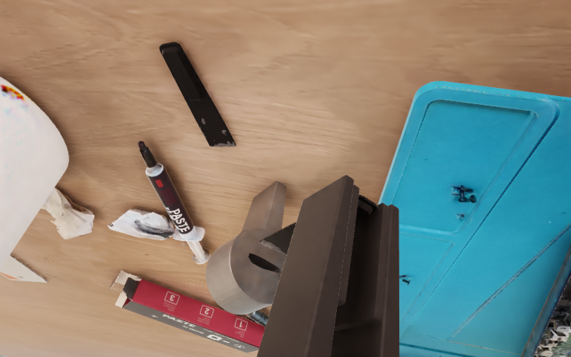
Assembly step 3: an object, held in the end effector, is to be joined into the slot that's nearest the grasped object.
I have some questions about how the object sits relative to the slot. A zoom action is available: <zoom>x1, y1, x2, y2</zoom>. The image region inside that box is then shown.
<zoom>190, 210, 300, 320</zoom>
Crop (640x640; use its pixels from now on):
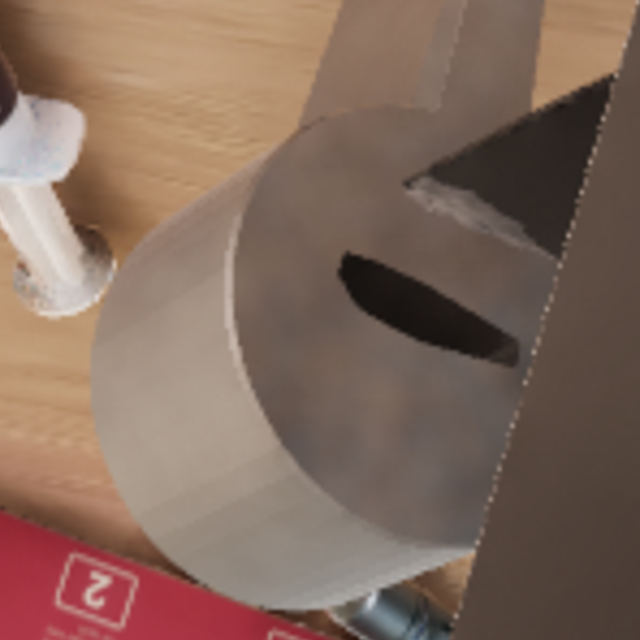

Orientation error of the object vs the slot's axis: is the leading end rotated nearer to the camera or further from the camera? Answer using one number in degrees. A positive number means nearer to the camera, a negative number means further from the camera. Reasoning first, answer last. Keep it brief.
Leading end at (476, 226)
10 mm back along its center line: (549, 192)
If it were straight, that would be at (551, 184)
The difference has a component of 4.9 px nearer to the camera
At about 10.37 px/mm, that's 4.9 / 10.37 = 0.5 mm
Its rear end leans asin(0.5 / 10) = 3° that way, so its leading end points further from the camera
So: -3

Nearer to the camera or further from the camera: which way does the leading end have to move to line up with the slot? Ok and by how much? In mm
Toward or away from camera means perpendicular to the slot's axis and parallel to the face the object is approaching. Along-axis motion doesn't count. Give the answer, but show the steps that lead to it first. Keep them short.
Leading end at (476, 226), slot at (429, 316)
Gap along the axis ≈ 17.2 mm
Pushed straight in, it lands at (359, 292)
Its miss has a component of 51.8 px nearer to the camera
Scale that way ≈ 9.96 px/mm
Offset = 51.8 / 9.96 = 5.2 mm
So: 5.2 mm further

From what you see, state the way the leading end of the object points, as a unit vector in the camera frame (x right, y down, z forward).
[-0.56, 0.38, 0.74]

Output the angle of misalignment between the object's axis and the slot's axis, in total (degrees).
4
